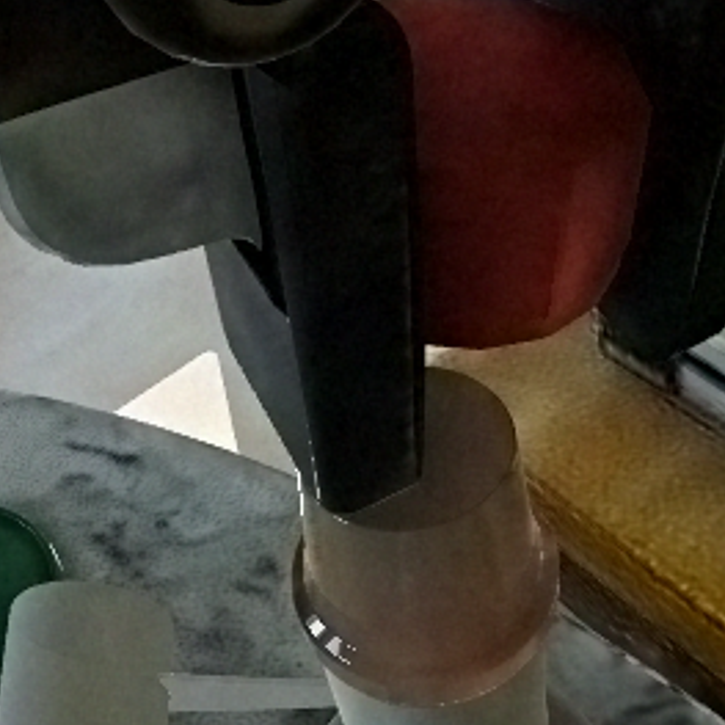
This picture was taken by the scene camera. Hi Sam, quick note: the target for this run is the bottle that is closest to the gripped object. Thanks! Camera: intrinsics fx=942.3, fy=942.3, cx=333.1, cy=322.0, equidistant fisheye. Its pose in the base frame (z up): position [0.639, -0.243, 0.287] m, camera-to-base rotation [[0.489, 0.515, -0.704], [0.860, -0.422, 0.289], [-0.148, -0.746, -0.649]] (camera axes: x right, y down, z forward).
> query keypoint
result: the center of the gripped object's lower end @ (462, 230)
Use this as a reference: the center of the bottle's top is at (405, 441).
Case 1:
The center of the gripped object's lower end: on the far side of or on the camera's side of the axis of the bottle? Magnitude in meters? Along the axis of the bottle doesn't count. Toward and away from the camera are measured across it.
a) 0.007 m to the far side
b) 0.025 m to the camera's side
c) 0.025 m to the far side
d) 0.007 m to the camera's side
a

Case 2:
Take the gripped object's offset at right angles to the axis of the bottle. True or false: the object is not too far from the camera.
False

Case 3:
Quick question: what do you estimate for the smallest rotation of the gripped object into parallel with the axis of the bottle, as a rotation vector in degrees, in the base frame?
[1, -7, 0]

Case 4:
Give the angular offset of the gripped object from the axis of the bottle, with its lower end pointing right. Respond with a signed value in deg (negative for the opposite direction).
-5

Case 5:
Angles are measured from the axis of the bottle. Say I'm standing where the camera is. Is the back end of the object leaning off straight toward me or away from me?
Toward

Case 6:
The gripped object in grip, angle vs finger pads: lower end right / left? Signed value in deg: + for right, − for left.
0

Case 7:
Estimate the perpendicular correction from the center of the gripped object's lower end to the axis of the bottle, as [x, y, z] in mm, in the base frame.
[3.2, -9.1, 0.0]

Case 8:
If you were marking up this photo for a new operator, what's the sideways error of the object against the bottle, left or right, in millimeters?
Right, 6 mm

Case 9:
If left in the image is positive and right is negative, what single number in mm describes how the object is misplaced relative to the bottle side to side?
-6 mm

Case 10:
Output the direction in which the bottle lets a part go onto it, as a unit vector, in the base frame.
[0.00, 0.00, -1.00]

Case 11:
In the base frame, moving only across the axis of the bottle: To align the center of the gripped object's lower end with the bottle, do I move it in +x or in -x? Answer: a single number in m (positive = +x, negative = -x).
+0.003

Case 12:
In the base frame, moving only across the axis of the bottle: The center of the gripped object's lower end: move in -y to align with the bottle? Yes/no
Yes

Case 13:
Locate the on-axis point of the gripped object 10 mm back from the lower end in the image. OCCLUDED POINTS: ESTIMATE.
(465, 121)

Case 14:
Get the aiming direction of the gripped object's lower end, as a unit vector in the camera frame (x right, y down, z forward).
[0.07, 0.69, 0.72]

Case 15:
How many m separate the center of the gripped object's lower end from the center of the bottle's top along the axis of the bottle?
0.015 m

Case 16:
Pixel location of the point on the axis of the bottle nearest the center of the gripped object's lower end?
(384, 300)

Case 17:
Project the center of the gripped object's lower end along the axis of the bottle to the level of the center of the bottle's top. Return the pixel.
(472, 370)

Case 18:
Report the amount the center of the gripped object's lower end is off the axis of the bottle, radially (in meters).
0.010
